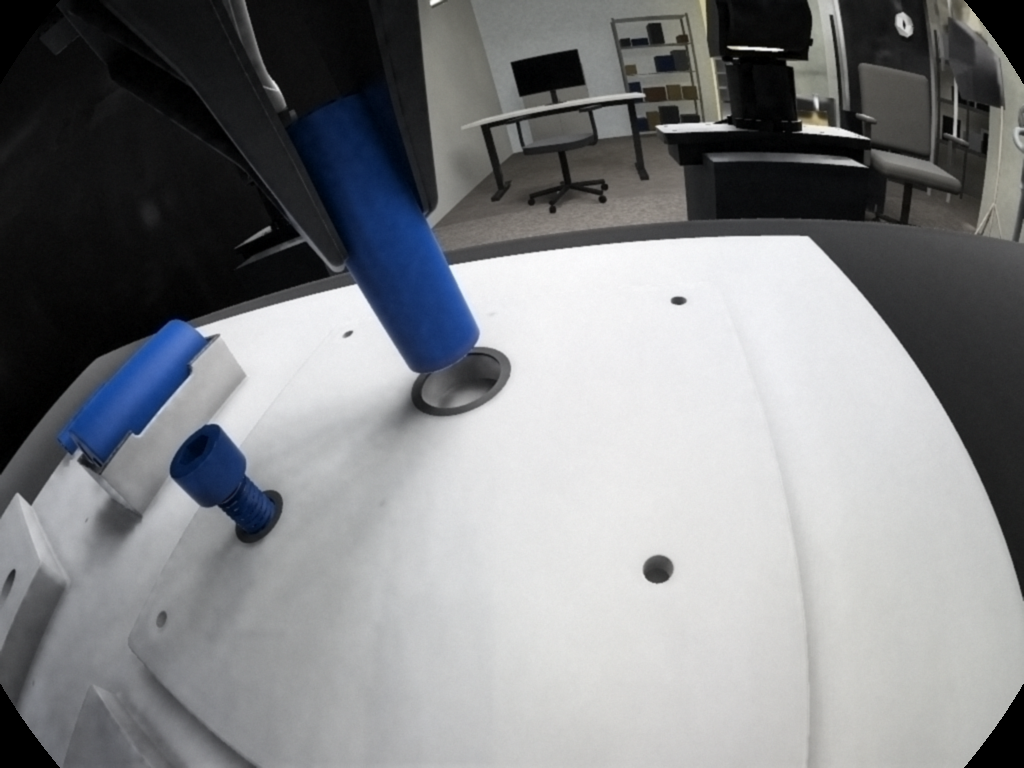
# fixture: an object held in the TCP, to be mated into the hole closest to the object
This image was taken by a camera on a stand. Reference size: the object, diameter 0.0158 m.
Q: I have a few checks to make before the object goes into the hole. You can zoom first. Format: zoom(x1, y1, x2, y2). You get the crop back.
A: zoom(220, 0, 740, 520)
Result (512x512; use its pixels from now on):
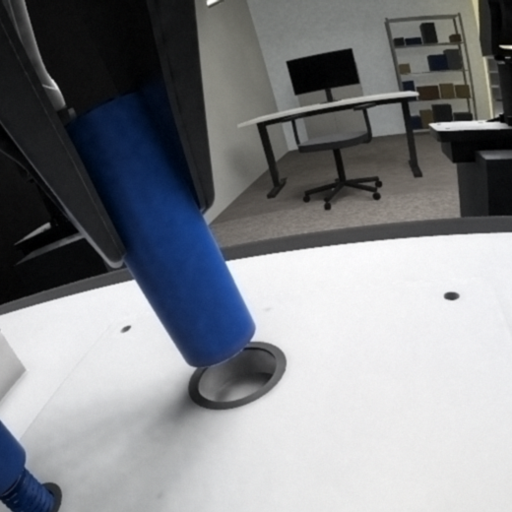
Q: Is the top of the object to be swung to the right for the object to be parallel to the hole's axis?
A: yes
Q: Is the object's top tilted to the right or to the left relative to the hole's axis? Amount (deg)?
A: left, 6.1°
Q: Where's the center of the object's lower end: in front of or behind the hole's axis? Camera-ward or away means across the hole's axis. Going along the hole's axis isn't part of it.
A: behind
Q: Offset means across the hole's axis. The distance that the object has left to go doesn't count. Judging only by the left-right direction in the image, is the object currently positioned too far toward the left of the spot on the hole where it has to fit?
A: Yes
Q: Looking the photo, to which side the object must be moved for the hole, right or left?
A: Right
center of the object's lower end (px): [220, 342]
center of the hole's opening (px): [236, 372]
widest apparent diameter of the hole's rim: 83 px
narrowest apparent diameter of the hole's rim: 48 px
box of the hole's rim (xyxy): [197, 347, 276, 402]
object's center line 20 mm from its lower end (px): [173, 257]
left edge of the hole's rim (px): [197, 388]
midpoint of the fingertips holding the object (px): [165, 233]
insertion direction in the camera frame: [0.24, 0.75, 0.62]
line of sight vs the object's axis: 61.3°
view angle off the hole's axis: 55.1°
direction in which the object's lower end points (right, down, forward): [0.34, 0.72, 0.61]
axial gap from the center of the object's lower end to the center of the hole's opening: 6.8 mm
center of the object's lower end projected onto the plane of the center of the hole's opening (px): [231, 368]
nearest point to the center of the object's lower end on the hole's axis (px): [225, 346]
